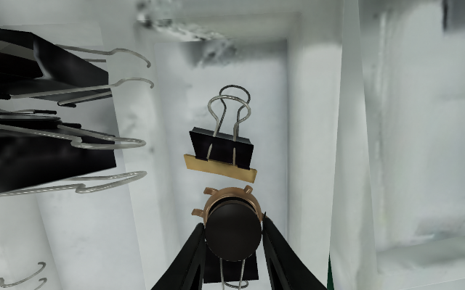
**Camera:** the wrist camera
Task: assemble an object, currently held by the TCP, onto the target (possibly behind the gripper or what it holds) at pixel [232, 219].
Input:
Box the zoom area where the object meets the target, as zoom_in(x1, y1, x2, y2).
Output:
zoom_in(180, 150, 290, 260)
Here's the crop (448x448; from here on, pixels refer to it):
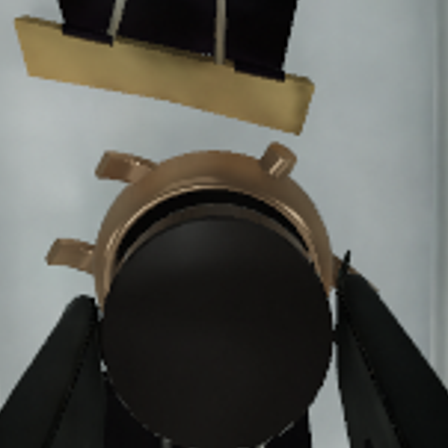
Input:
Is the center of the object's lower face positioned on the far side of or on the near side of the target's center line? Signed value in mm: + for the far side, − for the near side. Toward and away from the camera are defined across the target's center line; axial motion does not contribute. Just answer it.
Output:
0.1
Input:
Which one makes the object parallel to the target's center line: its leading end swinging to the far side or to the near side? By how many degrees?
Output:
Near side, 11°
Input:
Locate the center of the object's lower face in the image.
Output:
[217, 311]
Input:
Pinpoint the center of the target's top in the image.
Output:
[213, 284]
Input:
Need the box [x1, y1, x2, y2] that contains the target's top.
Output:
[97, 175, 330, 385]
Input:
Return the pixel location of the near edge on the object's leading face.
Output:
[216, 203]
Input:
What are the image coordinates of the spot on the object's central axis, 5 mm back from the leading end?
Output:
[217, 327]
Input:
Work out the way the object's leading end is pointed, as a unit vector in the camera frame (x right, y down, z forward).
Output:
[0.01, 0.04, 1.00]
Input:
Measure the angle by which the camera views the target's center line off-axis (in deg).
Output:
35°
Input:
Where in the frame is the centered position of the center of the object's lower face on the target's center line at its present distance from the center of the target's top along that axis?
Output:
[213, 310]
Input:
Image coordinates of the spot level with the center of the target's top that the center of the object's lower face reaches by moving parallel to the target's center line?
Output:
[216, 284]
